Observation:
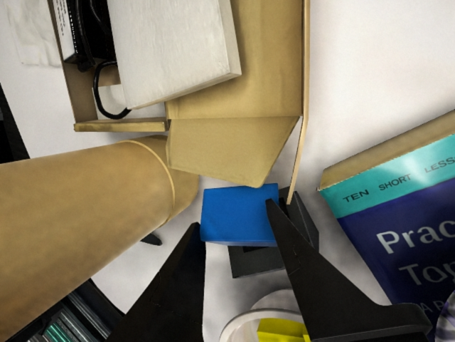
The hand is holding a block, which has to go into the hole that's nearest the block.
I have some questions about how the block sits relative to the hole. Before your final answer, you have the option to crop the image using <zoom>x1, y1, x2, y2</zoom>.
<zoom>210, 180, 320, 290</zoom>
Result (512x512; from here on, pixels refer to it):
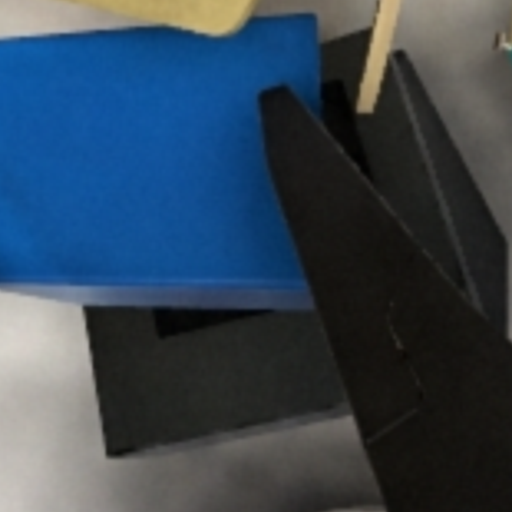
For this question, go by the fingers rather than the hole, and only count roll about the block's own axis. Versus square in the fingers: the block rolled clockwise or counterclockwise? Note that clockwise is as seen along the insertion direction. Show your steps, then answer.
Across its leading end, its midline runs from x=191, y=308 to x=194, y=85
Square in the fingers, that would run from x=220, y=304 to x=167, y=91
So it's rolled about 15° clockwise
=> Clockwise
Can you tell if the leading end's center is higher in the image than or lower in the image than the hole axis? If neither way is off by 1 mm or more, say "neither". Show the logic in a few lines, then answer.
Leading end at x=193, y=192, hole at x=250, y=206
Gap along the axis ≈ 24.3 mm
Pushed straight in, it lands at x=238, y=221
Its miss has a component of 13.9 px down in the image
Scale that way ≈ 5.94 px/mm
Offset = 13.9 / 5.94 = 2.3 mm
=> Lower
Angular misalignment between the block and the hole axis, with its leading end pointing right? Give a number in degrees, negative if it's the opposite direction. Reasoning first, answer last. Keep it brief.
Leading end at x=193, y=192
20 mm back along its center line: x=150, y=163
If it were straight, that would be at x=145, y=161
The difference has a component of 4.5 px right
At about 6.96 px/mm, that's 4.5 / 6.96 = 0.6 mm
Its back end leans asin(0.6 / 20) = 2° that way, so its leading end points left
=> -2
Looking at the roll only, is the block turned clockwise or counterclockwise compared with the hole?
Clockwise
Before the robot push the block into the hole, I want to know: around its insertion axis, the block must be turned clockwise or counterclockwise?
Counterclockwise
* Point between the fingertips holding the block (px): x=112, y=153
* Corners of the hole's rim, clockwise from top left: x=121, y=146, x=341, y=77, x=404, y=278, x=158, y=339
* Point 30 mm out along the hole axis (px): x=195, y=166
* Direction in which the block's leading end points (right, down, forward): [0.38, 0.39, 0.84]
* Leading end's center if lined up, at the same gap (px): x=207, y=175
